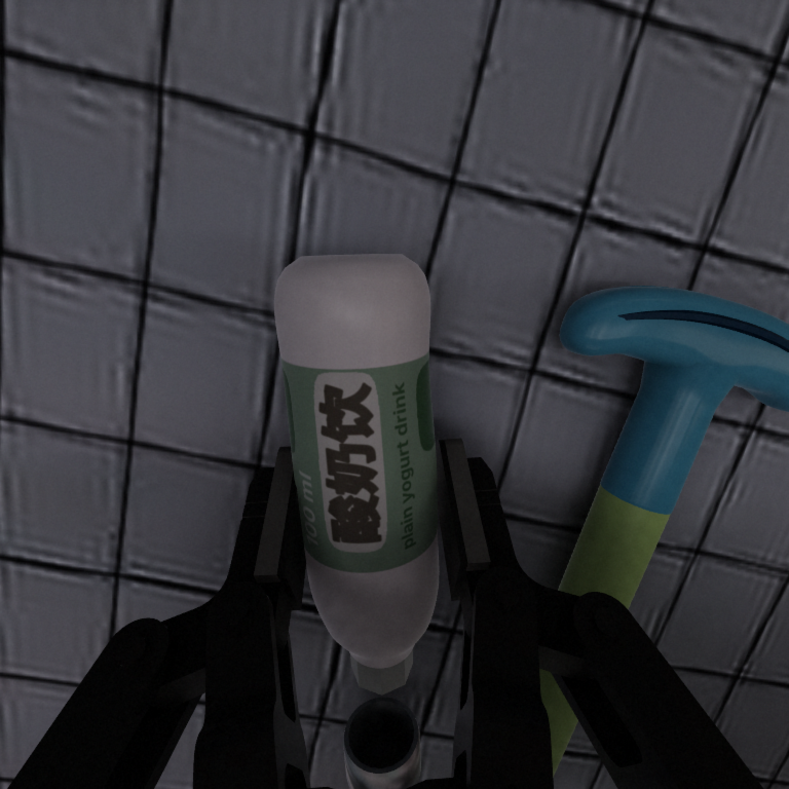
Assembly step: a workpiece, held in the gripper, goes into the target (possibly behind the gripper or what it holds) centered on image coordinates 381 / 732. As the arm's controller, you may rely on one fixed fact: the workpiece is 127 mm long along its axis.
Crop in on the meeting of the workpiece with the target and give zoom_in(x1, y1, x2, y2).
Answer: zoom_in(260, 389, 660, 789)
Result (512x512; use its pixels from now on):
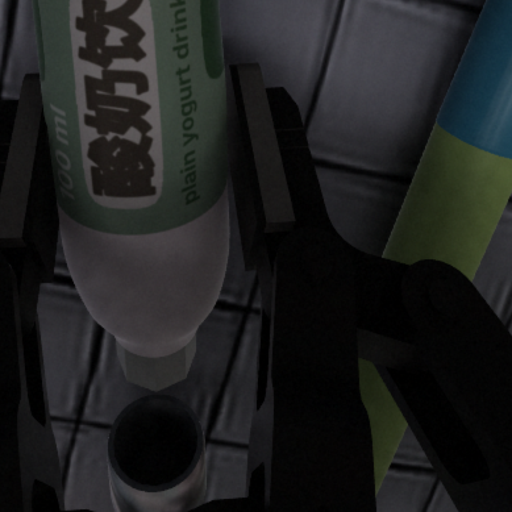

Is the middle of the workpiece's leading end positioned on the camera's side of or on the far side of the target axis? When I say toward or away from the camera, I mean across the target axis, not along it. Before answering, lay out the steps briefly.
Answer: Leading end at (156, 352), target at (155, 439)
Gap along the axis ≈ 22.3 mm
Pushed straight in, it lands at (162, 421)
Its miss has a component of 16.4 px away from the camera
Scale that way ≈ 3.83 px/mm
Offset = 16.4 / 3.83 = 4.3 mm
Answer: Far side

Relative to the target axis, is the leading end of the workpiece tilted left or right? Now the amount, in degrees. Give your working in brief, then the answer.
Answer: Leading end at (156, 352)
50 mm back along its center line: (145, 187)
If it were straight, that would be at (141, 176)
The difference has a component of 2.3 px right
At about 4.38 px/mm, that's 2.3 / 4.38 = 0.5 mm
Its tail end leans asin(0.5 / 50) = 1° that way, so its leading end points left
Answer: Left, 1°

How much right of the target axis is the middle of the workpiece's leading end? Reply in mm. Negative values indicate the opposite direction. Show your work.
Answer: Leading end at (156, 352), target at (155, 439)
Gap along the axis ≈ 22.3 mm
Pushed straight in, it lands at (162, 421)
Its miss has a component of 8.4 px right
Scale that way ≈ 3.87 px/mm
Offset = 8.4 / 3.87 = 2.2 mm
Answer: 2.2

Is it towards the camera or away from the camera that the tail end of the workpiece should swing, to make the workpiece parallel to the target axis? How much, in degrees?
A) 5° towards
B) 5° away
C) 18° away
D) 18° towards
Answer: B

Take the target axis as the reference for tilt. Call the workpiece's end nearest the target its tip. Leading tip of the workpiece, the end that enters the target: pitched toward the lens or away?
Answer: Away
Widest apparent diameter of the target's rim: 89 px
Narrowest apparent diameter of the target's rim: 81 px
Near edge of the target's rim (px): (159, 485)
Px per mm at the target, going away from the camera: 4.0
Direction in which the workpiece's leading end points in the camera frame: [0.04, 0.95, 0.32]
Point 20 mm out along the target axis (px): (150, 376)
